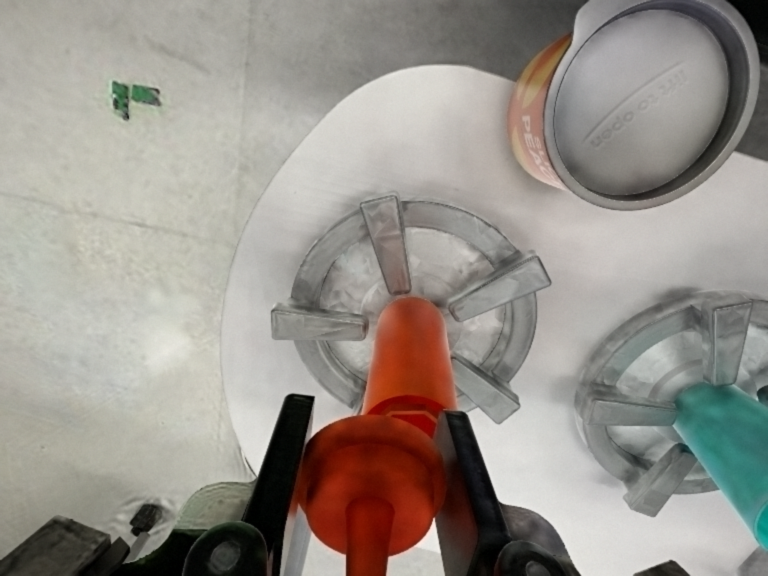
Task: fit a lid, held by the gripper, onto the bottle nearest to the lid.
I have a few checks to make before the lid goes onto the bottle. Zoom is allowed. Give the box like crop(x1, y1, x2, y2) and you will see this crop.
crop(150, 106, 620, 576)
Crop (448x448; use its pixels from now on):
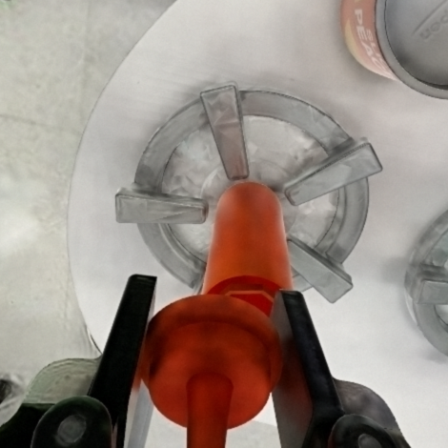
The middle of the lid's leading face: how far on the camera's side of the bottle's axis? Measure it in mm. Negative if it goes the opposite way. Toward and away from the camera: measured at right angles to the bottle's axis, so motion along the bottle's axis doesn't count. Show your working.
Leading end at (211, 348), bottle at (247, 322)
Gap along the axis ≈ 32.7 mm
Pushed straight on, it lands at (218, 270)
Its miss has a component of 50.1 px towards the camera
Scale that way ≈ 2.36 px/mm
Offset = 50.1 / 2.36 = 21.2 mm
Answer: 21.2
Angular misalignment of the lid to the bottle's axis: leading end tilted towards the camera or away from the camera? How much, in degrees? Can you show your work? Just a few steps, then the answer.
If it were straight, the lid would be seen about 47° from end-on
It's seen about 45° from end-on
Its tail end leans 47 - 45 = 2° towards the camera, so its leading end points away from the camera
Answer: away, 2°
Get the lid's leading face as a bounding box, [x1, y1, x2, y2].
[141, 291, 280, 399]
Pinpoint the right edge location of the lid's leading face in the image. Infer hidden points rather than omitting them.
(280, 349)
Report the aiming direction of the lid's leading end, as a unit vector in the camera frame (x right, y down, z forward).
[-0.02, -0.35, 0.93]
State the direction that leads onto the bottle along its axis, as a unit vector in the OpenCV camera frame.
[0.05, -0.37, 0.93]
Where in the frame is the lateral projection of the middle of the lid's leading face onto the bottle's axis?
(248, 409)
